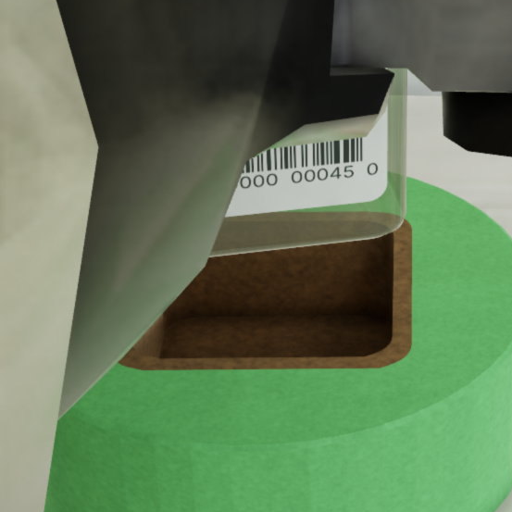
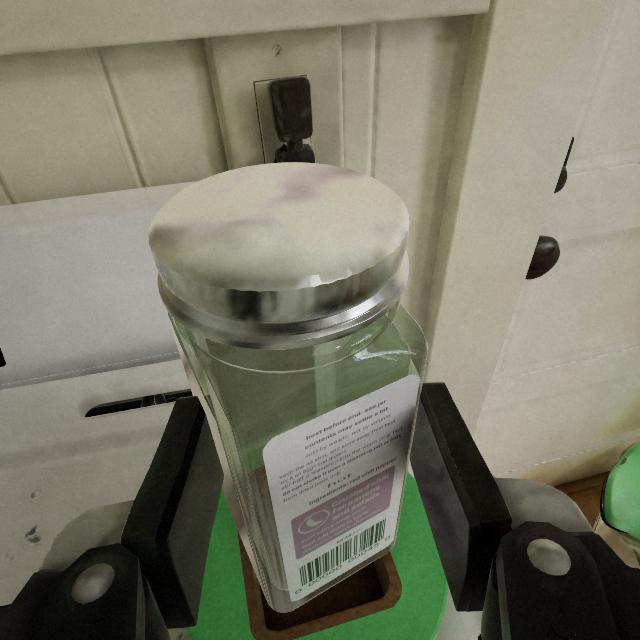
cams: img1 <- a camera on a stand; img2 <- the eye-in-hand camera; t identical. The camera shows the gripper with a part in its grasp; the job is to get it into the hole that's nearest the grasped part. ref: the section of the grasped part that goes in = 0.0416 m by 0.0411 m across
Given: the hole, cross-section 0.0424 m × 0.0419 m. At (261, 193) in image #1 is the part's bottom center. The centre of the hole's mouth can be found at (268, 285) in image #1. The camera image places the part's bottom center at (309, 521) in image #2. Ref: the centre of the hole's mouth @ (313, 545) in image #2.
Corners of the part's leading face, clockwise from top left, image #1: (124, 150), (356, 128), (409, 240), (152, 269)
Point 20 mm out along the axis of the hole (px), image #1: (262, 182)
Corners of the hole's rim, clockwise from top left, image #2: (242, 503), (352, 474), (395, 594), (262, 636)
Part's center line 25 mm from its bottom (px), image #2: (304, 478)
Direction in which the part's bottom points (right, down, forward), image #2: [0.03, 0.76, 0.65]
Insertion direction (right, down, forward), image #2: [0.04, 0.74, 0.67]
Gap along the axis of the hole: 18 mm
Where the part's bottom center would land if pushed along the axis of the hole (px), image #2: (312, 545)
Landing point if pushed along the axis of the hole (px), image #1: (266, 285)

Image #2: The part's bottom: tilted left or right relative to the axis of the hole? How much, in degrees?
0.8° left

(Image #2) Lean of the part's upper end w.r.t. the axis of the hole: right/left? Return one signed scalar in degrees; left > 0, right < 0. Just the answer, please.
-0.8

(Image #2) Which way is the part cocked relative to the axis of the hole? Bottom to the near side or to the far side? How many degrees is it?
1.4° to the near side

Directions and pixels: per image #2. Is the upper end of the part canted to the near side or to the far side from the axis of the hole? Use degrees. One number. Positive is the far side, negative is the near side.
1.4

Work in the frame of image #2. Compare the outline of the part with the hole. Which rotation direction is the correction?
Clockwise

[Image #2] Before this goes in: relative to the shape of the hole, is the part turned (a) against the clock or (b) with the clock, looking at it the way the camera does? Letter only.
a

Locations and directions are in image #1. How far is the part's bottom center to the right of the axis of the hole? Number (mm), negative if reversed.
0
